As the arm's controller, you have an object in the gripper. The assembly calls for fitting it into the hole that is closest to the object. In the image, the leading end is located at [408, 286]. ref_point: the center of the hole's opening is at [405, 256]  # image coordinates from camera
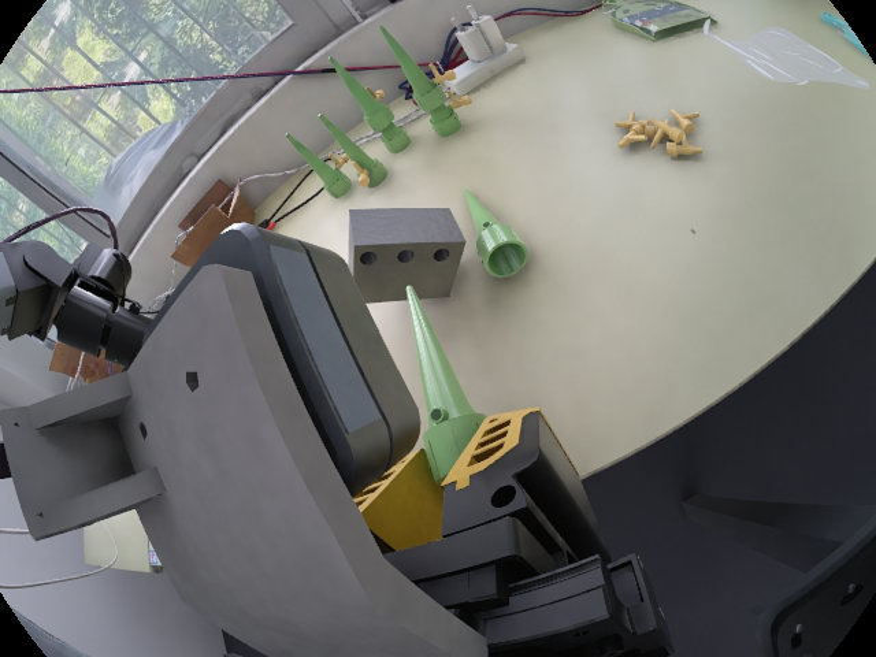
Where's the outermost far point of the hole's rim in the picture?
[407, 262]

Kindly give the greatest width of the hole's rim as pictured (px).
17 px

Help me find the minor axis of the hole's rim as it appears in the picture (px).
12 px

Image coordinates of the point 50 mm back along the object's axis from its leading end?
[433, 363]

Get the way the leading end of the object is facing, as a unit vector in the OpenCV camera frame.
[-0.28, -0.79, 0.55]

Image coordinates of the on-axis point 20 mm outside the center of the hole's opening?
[412, 279]

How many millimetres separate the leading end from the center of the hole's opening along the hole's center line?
26 mm

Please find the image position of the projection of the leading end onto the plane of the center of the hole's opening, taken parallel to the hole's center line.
[400, 256]

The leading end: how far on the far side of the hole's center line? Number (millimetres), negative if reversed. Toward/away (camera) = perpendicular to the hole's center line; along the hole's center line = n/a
-2

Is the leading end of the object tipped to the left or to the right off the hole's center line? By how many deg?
left, 1°

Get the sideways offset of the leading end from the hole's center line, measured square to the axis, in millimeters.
3 mm
